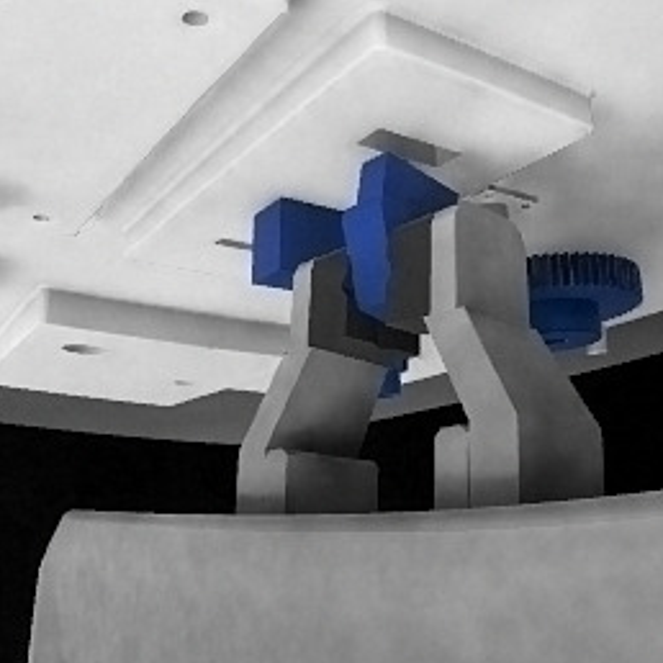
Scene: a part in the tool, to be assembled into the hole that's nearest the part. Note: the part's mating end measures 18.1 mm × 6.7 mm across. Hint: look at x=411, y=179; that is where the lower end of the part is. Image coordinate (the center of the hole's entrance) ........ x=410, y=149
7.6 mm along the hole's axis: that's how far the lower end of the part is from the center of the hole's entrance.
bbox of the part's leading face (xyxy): [361, 150, 459, 205]
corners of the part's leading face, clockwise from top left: x=361, y=163, x=387, y=150, x=459, y=194, x=432, y=205
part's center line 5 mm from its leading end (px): x=409, y=203
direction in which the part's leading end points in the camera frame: [0.10, -0.86, 0.49]
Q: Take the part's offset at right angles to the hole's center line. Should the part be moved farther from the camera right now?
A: Yes
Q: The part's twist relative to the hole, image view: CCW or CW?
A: CW
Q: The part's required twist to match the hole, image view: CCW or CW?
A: CCW
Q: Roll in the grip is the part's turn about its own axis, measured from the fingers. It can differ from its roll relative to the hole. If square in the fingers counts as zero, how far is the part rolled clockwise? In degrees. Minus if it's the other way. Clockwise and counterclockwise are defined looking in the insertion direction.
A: -2
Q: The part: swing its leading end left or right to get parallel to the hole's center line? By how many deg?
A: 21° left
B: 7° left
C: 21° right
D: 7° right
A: B
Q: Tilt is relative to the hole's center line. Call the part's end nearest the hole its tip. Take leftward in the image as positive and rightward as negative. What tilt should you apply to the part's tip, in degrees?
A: 7°
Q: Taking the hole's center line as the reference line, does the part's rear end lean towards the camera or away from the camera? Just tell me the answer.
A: towards
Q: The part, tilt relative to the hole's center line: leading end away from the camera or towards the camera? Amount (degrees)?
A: 8° away
